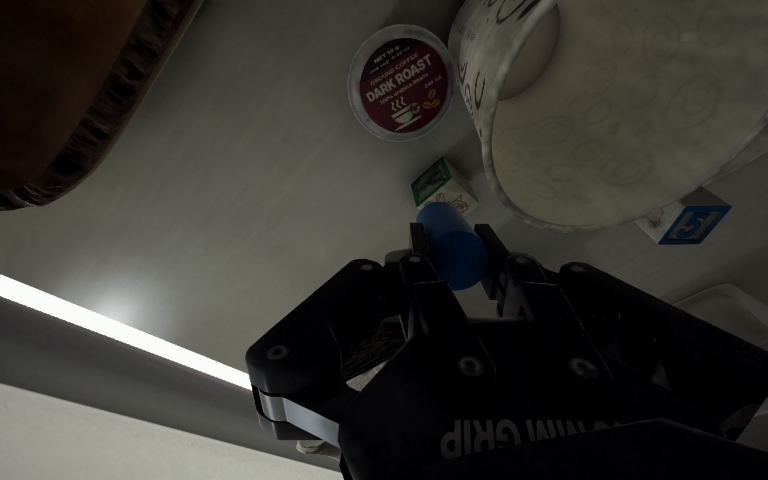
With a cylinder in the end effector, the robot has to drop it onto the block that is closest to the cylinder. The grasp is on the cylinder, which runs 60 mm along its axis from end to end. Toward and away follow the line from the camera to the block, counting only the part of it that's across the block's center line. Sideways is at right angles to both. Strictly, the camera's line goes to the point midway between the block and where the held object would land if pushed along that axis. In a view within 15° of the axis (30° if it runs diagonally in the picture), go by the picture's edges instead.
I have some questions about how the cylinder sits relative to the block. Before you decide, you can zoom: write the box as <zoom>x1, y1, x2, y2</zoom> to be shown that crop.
<zoom>310, 150, 540, 380</zoom>
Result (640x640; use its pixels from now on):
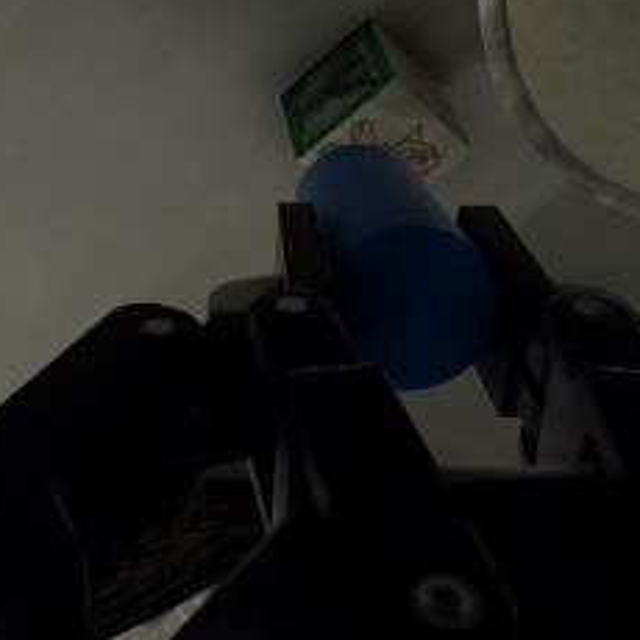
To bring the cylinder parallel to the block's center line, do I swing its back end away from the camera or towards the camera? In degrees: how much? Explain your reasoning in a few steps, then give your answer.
If it were straight, the cylinder would be seen about 39° from end-on
It's seen about 18° from end-on
Its back end leans 39 - 18 = 21° towards the camera, so its leading end points away from the camera
=> 21° away
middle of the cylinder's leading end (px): (357, 207)
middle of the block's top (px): (386, 156)
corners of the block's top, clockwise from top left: (295, 161), (396, 75), (476, 151), (377, 227)
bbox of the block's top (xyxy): [295, 75, 476, 227]
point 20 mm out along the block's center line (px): (406, 208)
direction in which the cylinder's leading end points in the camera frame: [0.02, -0.32, 0.95]
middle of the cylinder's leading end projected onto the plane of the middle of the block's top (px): (345, 169)
